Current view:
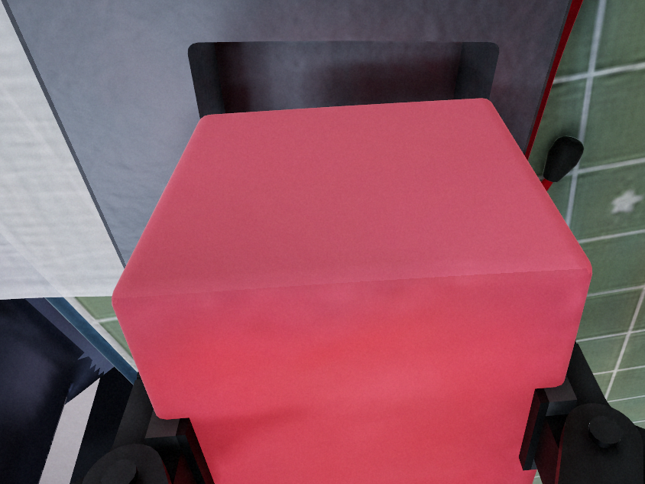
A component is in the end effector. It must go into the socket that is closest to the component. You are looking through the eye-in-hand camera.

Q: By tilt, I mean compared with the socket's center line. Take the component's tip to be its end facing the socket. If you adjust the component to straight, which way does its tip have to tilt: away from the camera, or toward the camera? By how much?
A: Toward the camera, 10 degrees

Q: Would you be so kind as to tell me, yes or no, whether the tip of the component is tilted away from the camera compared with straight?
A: Yes

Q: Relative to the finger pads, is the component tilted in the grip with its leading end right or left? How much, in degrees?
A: 0°

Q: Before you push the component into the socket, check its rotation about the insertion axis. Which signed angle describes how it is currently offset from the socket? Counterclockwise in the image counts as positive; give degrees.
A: +3°

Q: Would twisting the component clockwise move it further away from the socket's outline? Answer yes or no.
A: No

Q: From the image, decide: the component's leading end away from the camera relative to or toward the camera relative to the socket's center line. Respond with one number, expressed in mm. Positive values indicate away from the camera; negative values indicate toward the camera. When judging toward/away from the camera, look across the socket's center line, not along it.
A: 6.7

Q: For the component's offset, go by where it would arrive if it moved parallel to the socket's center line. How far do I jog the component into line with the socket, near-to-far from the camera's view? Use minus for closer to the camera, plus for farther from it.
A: -6.7 mm

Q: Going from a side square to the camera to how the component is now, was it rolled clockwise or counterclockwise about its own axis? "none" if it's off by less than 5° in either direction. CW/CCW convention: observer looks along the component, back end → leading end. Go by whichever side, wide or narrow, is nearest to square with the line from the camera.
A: none
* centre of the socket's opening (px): [345, 162]
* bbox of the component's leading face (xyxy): [194, 95, 489, 315]
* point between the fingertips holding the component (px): [358, 315]
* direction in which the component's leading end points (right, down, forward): [-0.09, -0.59, 0.80]
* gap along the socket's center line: 16.7 mm
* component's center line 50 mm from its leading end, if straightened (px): [363, 381]
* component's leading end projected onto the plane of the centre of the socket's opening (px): [347, 179]
